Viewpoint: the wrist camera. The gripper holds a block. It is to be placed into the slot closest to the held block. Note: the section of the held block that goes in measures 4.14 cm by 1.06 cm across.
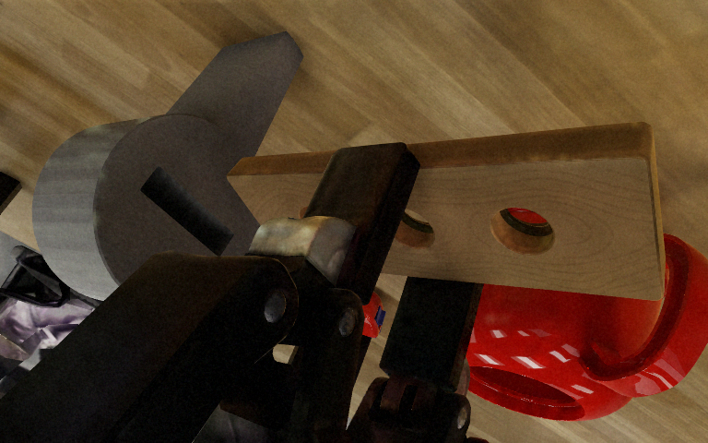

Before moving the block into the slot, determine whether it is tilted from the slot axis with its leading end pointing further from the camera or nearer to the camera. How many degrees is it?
further, 1°

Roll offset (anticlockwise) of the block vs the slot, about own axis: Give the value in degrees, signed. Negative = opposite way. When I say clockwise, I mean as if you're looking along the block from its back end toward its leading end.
-9

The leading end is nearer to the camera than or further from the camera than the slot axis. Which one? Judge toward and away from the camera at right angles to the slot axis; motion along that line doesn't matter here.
further

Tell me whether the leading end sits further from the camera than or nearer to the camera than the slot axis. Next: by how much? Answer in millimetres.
further, 4 mm

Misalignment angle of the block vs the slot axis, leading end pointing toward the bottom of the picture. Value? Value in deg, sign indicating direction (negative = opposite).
0

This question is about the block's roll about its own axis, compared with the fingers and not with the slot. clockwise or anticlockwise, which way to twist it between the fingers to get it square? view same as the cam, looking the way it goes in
anticlockwise

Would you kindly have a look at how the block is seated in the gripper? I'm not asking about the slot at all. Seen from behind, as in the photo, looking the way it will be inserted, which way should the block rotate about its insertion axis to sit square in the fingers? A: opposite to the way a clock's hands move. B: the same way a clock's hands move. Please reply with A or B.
A

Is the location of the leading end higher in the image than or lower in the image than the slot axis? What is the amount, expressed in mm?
higher, 1 mm
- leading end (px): (263,213)
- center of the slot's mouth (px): (191,214)
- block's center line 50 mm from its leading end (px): (390,215)
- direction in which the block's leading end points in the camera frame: [-0.80, -0.02, 0.60]
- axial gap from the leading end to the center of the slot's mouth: 33 mm
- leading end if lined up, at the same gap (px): (254,215)
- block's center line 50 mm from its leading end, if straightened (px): (391,216)
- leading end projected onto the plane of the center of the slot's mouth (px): (200,212)
